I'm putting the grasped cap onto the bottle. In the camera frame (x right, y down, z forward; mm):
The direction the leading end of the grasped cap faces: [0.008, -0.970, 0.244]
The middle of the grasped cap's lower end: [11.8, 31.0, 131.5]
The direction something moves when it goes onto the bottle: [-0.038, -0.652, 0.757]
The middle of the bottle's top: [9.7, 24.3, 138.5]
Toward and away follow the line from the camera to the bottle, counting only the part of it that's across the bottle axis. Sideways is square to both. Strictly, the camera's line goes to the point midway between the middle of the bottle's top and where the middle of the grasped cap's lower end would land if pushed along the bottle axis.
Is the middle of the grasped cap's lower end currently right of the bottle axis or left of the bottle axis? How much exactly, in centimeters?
right, 0.2 cm
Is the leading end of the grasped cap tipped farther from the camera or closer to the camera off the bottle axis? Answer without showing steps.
closer
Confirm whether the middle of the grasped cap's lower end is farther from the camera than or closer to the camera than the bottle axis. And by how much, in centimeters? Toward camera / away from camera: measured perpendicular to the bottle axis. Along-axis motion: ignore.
farther, 0.1 cm
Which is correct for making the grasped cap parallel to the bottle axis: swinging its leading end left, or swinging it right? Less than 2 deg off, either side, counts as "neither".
left
